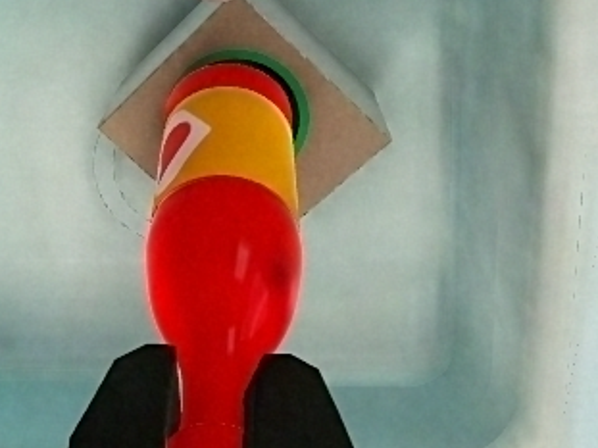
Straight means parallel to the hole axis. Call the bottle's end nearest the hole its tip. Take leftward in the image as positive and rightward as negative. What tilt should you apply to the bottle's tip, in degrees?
-2°
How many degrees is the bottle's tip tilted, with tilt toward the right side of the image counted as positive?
-2°
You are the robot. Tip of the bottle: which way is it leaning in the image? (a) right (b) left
b
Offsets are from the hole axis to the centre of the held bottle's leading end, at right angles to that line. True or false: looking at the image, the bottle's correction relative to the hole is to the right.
True
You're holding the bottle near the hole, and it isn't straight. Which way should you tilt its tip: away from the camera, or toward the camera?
away
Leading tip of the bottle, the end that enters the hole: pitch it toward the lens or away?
Away
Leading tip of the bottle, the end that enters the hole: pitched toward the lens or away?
Toward the lens
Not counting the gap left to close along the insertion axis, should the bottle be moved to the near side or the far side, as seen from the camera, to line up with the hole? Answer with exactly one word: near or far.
far
